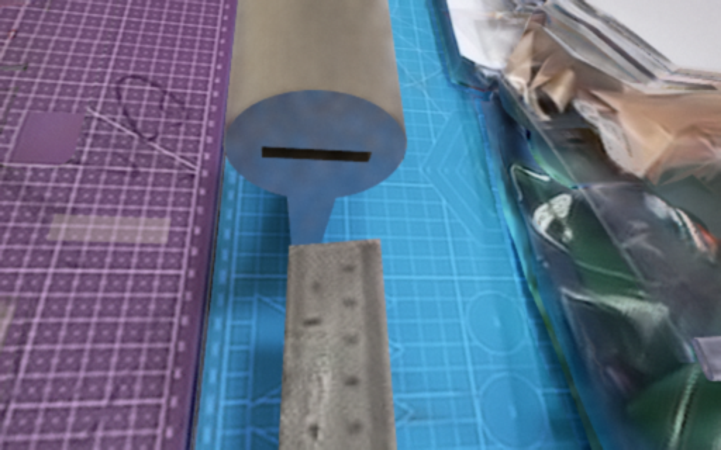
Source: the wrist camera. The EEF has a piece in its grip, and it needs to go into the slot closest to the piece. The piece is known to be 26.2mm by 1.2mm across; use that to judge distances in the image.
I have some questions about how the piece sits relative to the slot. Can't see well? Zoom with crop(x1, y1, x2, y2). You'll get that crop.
crop(70, 50, 470, 450)
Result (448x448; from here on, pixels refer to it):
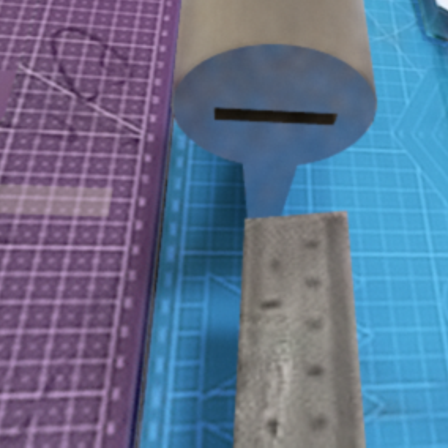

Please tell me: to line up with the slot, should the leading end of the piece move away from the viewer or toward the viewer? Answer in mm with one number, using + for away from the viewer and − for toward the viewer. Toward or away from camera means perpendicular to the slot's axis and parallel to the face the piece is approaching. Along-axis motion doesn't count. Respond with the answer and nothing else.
-14.7

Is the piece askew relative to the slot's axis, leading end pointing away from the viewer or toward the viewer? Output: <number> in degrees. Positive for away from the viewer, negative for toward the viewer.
5

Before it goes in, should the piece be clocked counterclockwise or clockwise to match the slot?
clockwise

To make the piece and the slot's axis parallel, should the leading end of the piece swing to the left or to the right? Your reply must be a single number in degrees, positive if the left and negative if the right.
1

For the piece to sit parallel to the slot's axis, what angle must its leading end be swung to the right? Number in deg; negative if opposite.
-1

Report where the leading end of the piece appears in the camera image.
x=296, y=215

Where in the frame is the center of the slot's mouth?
x=276, y=116

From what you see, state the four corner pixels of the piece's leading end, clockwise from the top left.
x=244, y=219, x=347, y=210, x=347, y=212, x=245, y=221

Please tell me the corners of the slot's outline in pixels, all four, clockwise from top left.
x=213, y=107, x=337, y=113, x=334, y=125, x=214, y=119

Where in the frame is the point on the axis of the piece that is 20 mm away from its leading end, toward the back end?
x=297, y=290

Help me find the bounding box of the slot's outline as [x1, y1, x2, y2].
[213, 107, 337, 125]

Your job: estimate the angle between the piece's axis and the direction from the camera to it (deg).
60

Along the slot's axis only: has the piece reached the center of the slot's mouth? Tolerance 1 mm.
No

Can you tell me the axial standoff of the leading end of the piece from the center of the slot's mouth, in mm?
20.2

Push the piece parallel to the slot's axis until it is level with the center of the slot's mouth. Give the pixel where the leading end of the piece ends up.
x=293, y=148

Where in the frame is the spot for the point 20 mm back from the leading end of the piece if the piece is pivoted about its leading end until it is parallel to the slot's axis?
x=298, y=293

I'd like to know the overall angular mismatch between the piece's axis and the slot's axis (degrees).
5
